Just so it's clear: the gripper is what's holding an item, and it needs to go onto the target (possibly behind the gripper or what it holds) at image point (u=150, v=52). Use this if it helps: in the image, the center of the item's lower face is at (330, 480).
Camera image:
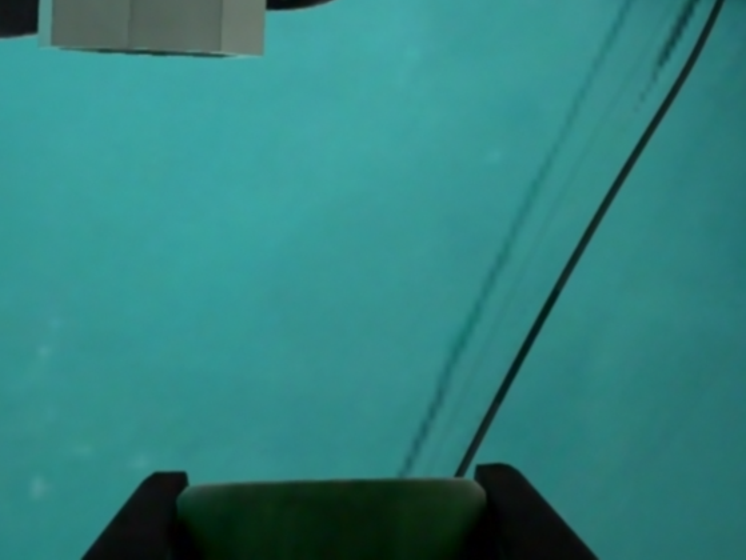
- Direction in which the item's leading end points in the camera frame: [-0.02, -0.95, 0.30]
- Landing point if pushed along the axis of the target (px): (346, 57)
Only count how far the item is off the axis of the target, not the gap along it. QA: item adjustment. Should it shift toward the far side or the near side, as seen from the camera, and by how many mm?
Far side, 8 mm
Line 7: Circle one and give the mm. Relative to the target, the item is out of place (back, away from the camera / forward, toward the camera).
Forward, toward the camera, 8 mm
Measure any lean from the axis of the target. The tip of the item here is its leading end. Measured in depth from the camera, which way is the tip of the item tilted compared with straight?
Away from the camera
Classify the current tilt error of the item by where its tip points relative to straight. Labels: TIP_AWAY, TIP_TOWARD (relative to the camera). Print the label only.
TIP_AWAY
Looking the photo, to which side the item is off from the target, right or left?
Right
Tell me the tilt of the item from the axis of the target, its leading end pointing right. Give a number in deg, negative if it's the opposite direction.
-3
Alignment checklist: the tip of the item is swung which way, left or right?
left
